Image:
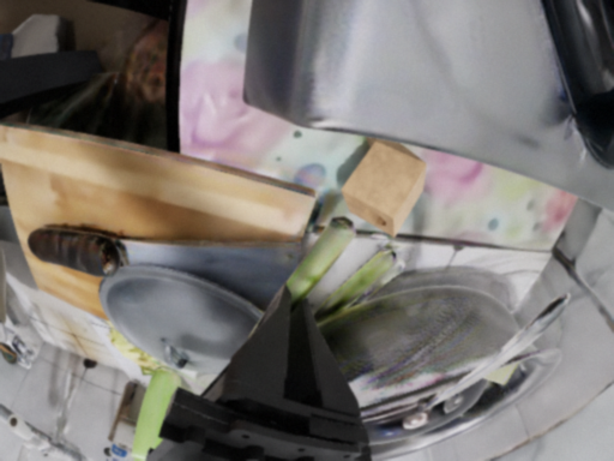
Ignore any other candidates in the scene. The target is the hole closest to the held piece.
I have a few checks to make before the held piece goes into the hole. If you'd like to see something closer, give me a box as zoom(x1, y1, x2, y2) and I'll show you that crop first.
zoom(270, 120, 460, 310)
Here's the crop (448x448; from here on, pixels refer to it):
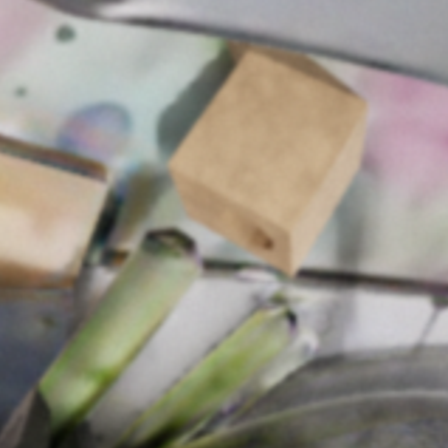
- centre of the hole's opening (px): (245,229)
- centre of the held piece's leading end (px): (186,234)
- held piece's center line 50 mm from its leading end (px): (63,403)
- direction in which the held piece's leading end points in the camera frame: [0.57, -0.81, -0.14]
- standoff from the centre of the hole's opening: 12 mm
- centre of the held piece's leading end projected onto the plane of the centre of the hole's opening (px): (214,193)
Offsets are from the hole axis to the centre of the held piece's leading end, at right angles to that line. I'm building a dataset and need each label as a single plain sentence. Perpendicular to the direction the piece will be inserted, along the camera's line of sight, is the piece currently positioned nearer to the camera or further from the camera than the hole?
It is positioned nearer to the camera.
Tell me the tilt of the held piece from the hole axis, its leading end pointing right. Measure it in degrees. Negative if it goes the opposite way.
1
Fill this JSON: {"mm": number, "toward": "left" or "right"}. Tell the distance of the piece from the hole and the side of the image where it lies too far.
{"mm": 11, "toward": "left"}
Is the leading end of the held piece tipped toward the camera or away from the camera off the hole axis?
toward
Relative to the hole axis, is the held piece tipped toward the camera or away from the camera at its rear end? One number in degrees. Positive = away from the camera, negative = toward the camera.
15
